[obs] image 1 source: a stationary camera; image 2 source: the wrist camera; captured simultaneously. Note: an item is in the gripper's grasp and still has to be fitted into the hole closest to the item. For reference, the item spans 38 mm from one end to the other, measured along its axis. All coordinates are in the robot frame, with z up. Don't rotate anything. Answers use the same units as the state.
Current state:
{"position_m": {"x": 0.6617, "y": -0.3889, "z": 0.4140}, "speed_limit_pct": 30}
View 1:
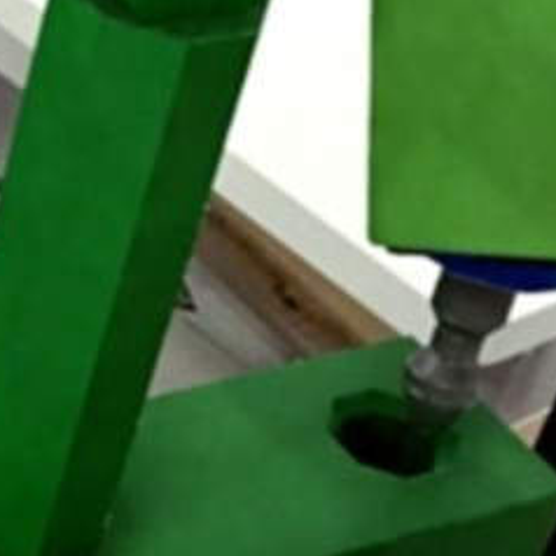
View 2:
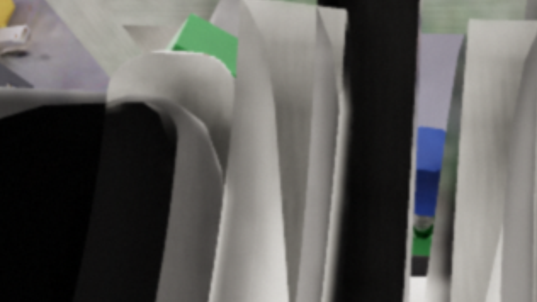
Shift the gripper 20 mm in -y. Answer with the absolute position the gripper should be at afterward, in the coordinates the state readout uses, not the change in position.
{"x": 0.6617, "y": -0.4089, "z": 0.4140}
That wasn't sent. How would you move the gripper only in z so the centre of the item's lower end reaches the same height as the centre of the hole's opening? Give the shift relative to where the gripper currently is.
{"x": 0.0000, "y": 0.0000, "z": -0.0026}
